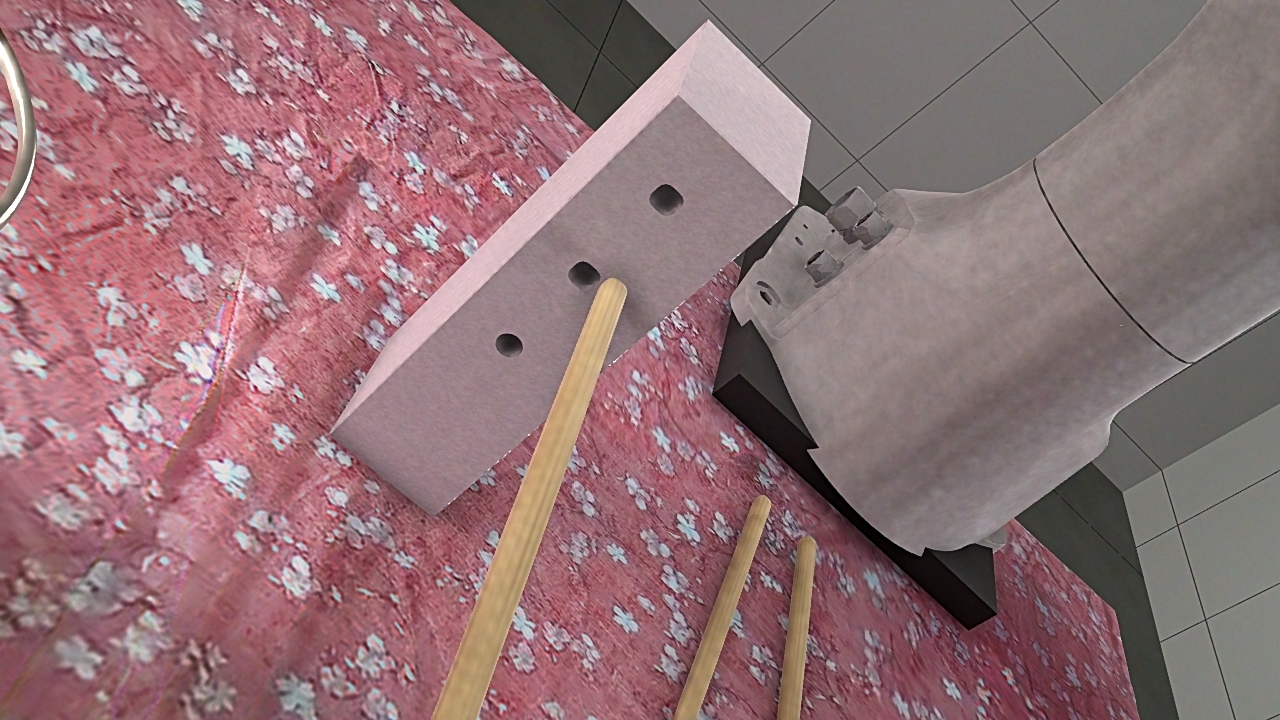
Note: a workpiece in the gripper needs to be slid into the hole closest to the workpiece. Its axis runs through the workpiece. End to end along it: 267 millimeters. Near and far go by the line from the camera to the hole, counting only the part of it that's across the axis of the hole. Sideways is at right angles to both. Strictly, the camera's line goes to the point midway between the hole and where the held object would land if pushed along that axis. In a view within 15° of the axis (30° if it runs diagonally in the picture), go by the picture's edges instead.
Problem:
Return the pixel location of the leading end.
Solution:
(614, 286)
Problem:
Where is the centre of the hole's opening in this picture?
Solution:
(584, 276)
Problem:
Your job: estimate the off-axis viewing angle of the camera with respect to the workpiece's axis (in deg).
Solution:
30
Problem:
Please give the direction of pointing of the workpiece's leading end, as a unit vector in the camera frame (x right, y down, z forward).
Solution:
[0.16, -0.52, 0.84]
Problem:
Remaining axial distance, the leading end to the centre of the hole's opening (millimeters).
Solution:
4.0 mm
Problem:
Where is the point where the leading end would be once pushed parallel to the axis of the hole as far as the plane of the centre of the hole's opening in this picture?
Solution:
(617, 279)
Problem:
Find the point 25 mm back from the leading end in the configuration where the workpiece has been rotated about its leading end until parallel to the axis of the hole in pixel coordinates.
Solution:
(595, 335)
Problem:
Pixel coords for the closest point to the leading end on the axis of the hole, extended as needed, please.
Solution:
(581, 283)
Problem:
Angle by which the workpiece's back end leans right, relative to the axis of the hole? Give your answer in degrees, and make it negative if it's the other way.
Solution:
0
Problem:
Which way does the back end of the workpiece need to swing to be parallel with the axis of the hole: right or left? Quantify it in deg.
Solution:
0 deg
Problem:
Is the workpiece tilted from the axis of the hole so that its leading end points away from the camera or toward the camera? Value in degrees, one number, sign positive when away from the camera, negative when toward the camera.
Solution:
1
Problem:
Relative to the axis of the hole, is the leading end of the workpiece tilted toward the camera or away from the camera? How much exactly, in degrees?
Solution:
1 deg away
